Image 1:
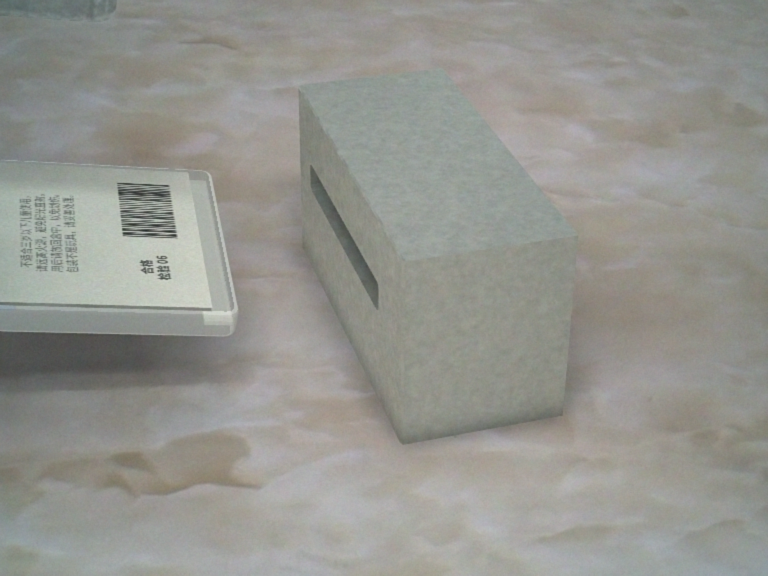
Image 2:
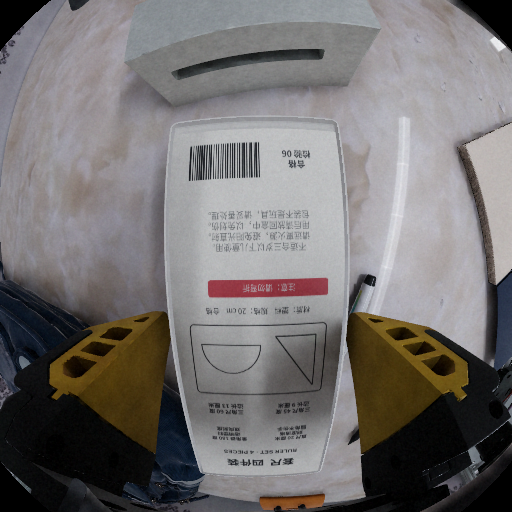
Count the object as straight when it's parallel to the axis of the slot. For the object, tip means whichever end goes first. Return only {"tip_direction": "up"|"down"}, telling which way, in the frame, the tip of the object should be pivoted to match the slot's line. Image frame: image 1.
{"tip_direction": "up"}
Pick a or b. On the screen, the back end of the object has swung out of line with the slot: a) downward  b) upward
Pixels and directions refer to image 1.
b
